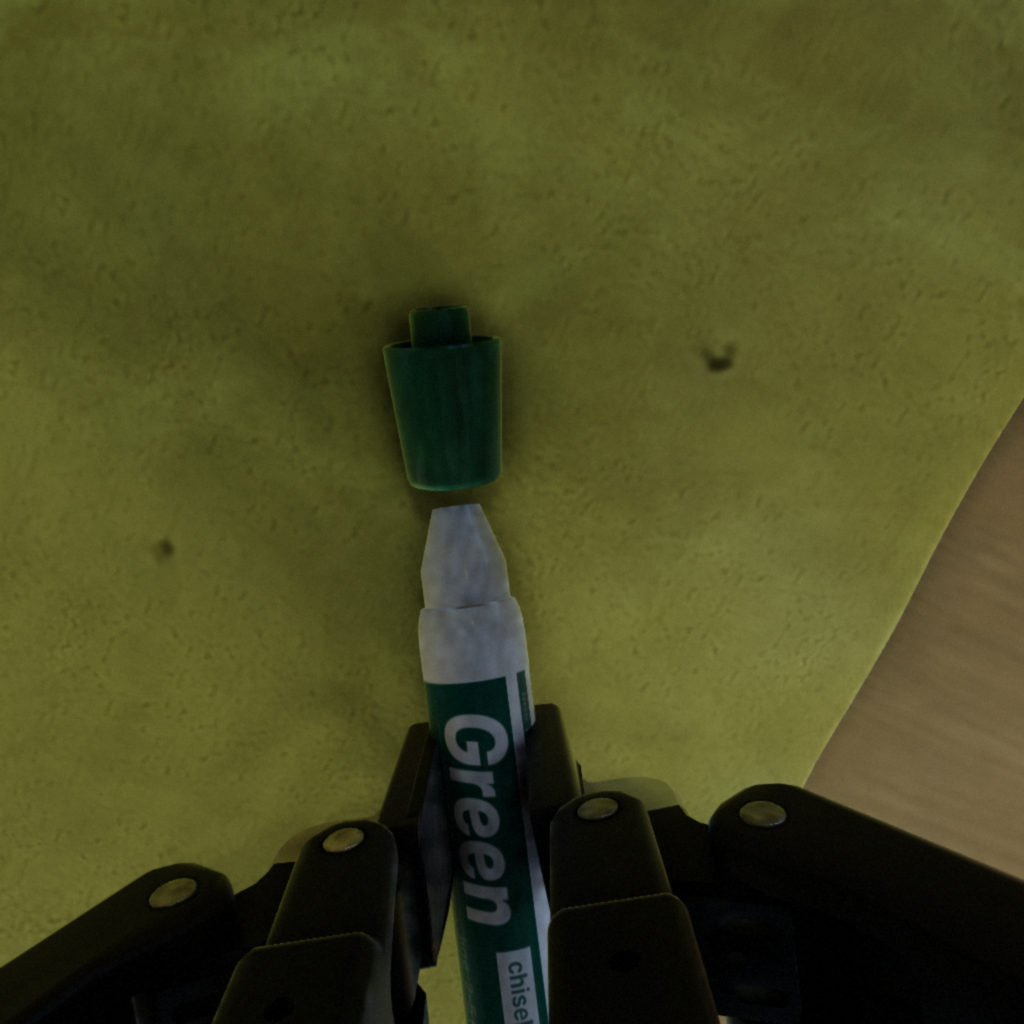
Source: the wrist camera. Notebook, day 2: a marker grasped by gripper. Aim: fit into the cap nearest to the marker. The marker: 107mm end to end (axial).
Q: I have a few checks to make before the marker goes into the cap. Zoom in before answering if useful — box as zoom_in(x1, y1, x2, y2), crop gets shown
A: zoom_in(270, 320, 690, 740)
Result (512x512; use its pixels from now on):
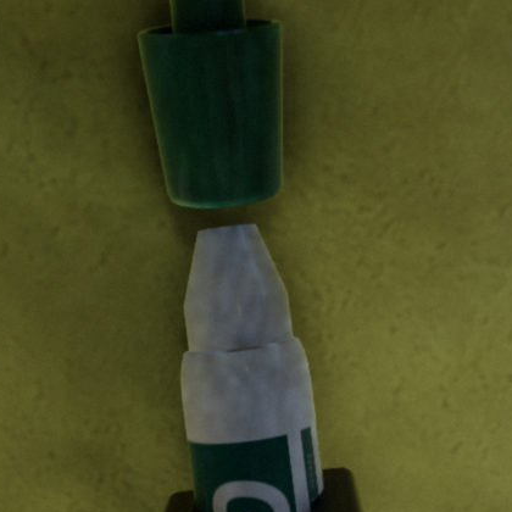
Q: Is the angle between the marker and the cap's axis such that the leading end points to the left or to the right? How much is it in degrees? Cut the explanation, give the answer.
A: Left, 1.4 degrees
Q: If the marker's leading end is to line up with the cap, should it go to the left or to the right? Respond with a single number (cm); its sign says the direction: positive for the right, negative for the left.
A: +0.03
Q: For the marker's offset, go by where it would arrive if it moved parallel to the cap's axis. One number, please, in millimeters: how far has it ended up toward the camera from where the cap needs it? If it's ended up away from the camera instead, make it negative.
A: +3.0 mm
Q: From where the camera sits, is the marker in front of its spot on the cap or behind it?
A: in front
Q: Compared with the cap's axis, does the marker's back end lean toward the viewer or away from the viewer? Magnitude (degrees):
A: Toward, 19.6 degrees
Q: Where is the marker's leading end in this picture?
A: (226, 227)
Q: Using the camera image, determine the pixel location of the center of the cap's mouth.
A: (225, 192)
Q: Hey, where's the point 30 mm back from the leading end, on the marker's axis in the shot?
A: (253, 444)
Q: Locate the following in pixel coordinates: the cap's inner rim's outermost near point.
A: (227, 206)
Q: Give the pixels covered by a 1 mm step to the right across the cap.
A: 7.2
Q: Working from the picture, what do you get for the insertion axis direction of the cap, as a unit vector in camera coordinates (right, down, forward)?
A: [-0.07, -0.95, -0.31]
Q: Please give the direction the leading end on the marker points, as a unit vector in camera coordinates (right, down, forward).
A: [-0.12, -0.99, 0.03]
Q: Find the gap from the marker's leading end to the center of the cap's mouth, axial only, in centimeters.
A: 0.42 cm
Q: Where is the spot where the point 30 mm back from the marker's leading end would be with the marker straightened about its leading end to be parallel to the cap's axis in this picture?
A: (246, 419)
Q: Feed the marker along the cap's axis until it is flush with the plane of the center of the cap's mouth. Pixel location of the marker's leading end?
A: (223, 198)
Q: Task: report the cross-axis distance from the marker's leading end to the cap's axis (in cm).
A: 0.30 cm
